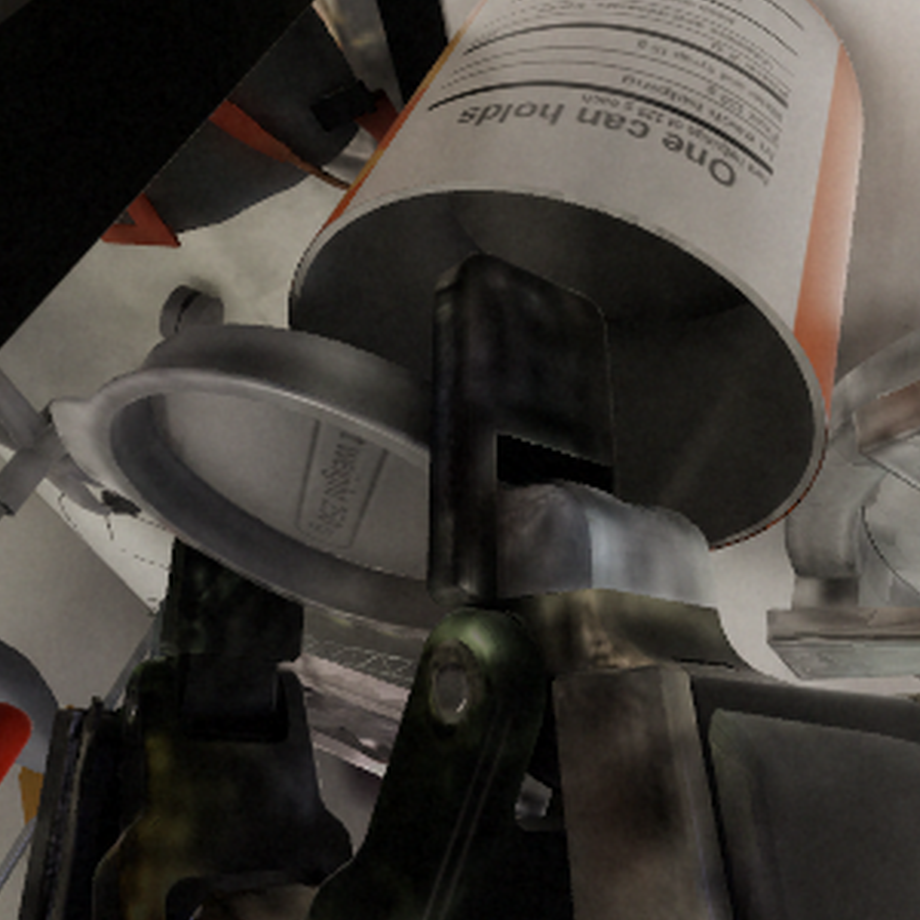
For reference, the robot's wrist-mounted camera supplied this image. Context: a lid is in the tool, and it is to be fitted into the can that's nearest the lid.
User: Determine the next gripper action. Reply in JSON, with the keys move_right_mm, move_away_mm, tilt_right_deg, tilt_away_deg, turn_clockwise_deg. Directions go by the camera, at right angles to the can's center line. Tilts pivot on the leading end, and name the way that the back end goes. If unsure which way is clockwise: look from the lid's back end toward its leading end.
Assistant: {"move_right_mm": 18.4, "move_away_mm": -23.2, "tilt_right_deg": -3, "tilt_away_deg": -3, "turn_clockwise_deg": 0}
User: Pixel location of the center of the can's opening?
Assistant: (531, 404)
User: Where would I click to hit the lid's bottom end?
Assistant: (341, 471)
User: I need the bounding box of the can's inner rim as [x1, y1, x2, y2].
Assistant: [296, 192, 815, 551]
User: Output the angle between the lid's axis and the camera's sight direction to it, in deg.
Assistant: 65
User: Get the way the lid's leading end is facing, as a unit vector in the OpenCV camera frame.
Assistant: [0.32, -0.78, 0.54]
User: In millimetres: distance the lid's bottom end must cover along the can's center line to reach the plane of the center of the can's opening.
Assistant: 6.8 mm
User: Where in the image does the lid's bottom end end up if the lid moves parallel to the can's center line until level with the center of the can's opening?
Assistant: (361, 434)
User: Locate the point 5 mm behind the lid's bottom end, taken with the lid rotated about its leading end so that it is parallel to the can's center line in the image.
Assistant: (326, 500)
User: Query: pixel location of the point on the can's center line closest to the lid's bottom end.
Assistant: (514, 447)
